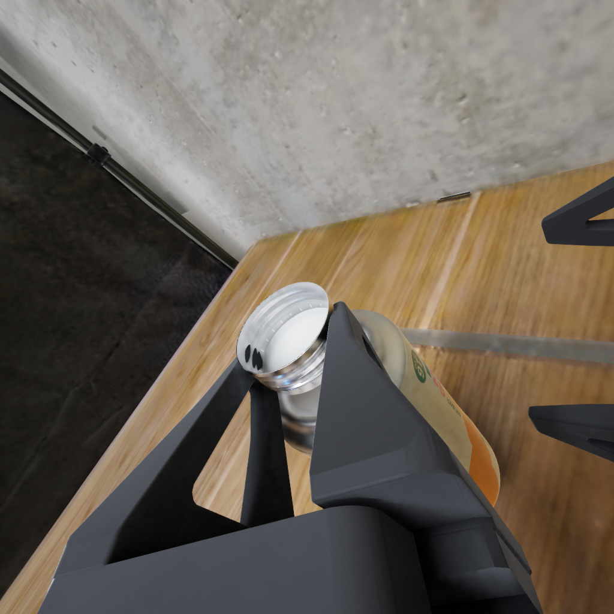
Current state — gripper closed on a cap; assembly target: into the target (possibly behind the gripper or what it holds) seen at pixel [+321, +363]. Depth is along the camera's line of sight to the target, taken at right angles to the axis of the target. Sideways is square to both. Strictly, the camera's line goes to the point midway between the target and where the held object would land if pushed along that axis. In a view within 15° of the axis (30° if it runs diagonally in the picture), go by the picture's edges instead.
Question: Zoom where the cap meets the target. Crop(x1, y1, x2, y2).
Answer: crop(200, 240, 390, 430)
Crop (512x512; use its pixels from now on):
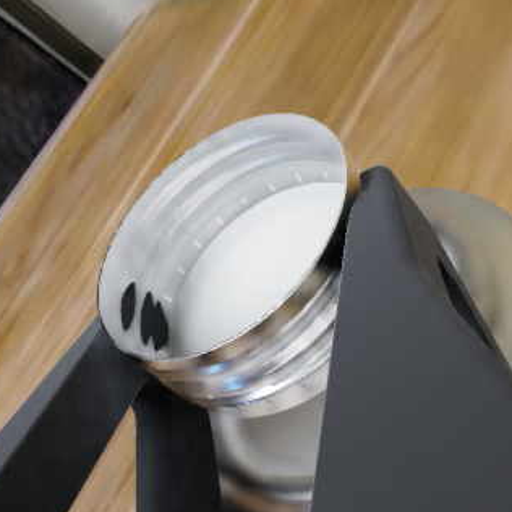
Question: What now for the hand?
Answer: Tilt the cap's back end 3 degrees down in the image and 4 degrees farther from the camera, pivoting on its leading end. Move the cap 4.0 mm farther from the camera. Then slide it straight in.
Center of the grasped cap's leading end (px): (285, 297)
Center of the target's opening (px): (327, 332)
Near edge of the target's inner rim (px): (413, 408)
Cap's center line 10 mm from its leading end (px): (245, 257)
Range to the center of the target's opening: 14.0 cm
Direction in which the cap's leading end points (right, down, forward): [0.53, 0.61, 0.60]
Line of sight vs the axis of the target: 49 degrees
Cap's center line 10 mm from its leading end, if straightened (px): (240, 258)
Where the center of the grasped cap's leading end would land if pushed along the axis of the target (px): (340, 346)
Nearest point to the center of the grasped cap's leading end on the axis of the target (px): (273, 284)
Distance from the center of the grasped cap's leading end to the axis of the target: 4.0 mm
